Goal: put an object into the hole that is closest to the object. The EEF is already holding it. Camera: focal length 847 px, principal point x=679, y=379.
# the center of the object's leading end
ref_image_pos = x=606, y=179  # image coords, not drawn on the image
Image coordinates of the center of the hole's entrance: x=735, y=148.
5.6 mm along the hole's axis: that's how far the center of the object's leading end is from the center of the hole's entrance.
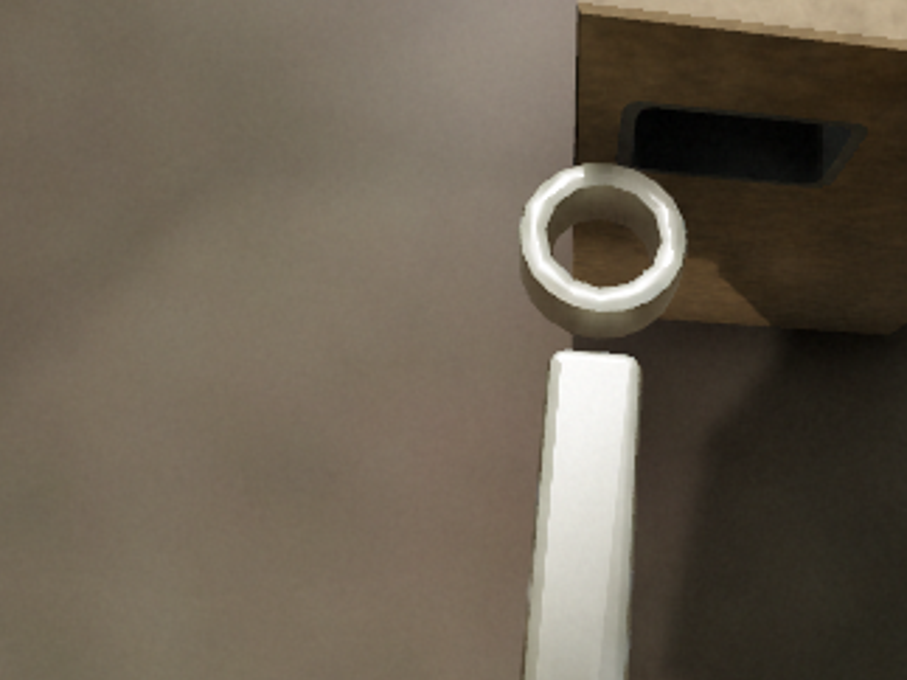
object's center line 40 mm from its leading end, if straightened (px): x=581, y=625
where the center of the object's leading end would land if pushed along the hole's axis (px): x=610, y=124
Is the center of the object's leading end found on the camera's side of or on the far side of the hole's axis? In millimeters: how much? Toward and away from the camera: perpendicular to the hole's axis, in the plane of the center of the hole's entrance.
camera's side, 4 mm
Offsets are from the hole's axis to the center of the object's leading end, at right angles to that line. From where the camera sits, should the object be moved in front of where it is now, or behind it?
behind
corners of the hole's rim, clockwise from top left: x=638, y=105, x=856, y=128, x=818, y=184, x=628, y=167
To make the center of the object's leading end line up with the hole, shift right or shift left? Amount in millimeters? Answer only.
right, 12 mm
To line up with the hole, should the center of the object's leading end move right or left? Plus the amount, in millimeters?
right, 12 mm
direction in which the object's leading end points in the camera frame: [0.03, -0.95, 0.32]
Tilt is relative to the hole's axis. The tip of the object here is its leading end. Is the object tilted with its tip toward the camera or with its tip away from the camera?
It's tilted 6° with its tip away from the camera.
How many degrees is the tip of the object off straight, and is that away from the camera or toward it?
6°, away from the camera
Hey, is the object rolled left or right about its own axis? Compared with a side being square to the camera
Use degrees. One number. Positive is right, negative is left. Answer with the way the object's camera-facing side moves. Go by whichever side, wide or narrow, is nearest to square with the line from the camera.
1
